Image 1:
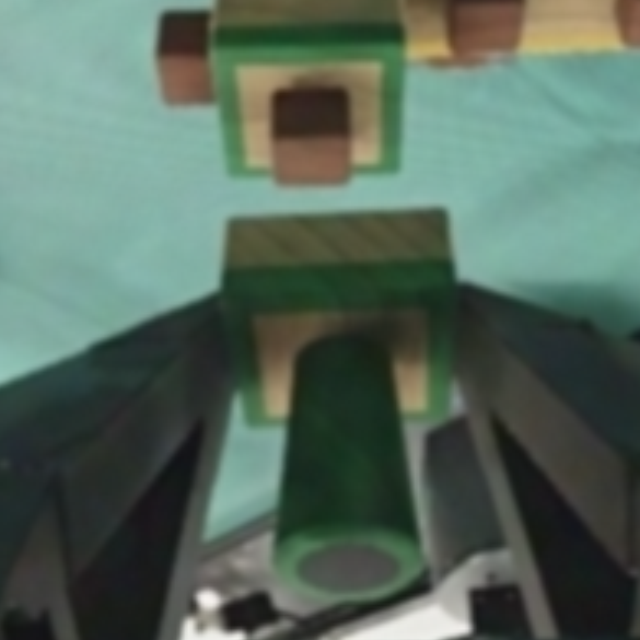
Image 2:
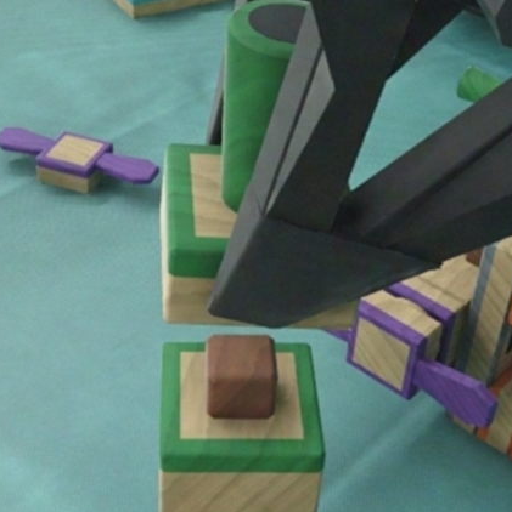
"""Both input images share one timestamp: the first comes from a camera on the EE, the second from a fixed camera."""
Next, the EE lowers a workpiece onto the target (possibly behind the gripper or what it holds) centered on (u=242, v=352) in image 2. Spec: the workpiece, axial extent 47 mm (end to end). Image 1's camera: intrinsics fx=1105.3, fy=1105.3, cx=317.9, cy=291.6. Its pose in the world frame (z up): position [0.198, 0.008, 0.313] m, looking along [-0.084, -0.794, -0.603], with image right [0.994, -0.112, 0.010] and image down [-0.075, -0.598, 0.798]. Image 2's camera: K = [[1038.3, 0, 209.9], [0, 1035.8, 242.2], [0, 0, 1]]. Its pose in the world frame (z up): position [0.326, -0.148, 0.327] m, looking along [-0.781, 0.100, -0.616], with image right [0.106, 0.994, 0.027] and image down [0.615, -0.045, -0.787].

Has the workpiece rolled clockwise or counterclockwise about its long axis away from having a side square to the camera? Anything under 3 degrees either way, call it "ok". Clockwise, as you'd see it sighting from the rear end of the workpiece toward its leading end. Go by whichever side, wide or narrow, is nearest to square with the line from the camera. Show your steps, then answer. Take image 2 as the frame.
Across its leading end, its midline runs from [161, 265] to [339, 273]
Square to the camera, that would run from [162, 255] to [340, 284]
So it's rolled about 11° counterclockwise
Answer: counterclockwise
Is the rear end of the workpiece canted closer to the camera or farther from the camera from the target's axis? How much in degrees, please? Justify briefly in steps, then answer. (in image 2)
If it were straight, the workpiece would be seen about 51° from end-on
It's seen about 51° from end-on
Its rear end leans 51 - 51 = 0°
Answer: 0 degrees
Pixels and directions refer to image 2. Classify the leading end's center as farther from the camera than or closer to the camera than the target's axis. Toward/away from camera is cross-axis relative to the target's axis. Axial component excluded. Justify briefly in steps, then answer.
Image 2: leading end at [251, 269], target at [242, 352]
Image 1: leading end at [341, 281], target at [311, 165]
Let g be the gap along the axis, d the offset away from image 2's camera, and s the offset to the right in image 2
s ≈ 0.7 mm
In image 2 it looks 14.5 mm out along the axis: 0.72 g + 0.7 d = 14.5
In image 1 it looks 4.3 mm across the axis (right is positive): -1.0 d + 0.07 s = 4.3
Solving: g = 24.3 mm, d = -4.3 mm
Answer: closer
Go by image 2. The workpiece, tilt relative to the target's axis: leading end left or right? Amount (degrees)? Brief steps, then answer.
Leading end at [251, 269]
30 mm back along its center line: [275, 122]
If it were straight, that would be at [261, 122]
The difference has a component of 14.2 px right
At about 6.4 px/mm, that's 14.2 / 6.4 = 2.2 mm
Its rear end leans asin(2.2 / 30) = 4° that way, so its leading end points left
Answer: 4 degrees left
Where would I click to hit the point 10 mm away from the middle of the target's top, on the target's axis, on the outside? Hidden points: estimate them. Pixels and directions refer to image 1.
[311, 211]
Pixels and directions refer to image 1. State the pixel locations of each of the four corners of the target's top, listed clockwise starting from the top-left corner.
[270, 138], [350, 136], [350, 190], [275, 192]
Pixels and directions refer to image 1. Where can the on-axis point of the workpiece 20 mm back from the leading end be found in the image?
[343, 389]
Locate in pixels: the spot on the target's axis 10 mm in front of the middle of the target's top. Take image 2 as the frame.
[244, 314]
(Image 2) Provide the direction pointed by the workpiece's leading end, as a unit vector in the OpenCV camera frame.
[-0.10, 0.79, 0.61]
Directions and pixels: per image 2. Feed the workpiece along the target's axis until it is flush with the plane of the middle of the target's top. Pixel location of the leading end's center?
[244, 369]
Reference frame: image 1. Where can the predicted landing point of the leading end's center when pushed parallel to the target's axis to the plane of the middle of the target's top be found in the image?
[337, 163]
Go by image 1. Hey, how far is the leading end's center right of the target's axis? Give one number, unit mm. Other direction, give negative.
4.3
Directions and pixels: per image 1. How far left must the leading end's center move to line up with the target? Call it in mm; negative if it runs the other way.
4.3
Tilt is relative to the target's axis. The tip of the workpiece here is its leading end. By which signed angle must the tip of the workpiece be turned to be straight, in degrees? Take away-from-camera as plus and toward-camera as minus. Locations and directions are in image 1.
-4°
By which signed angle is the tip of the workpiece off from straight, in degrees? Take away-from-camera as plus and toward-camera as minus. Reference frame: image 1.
+4°
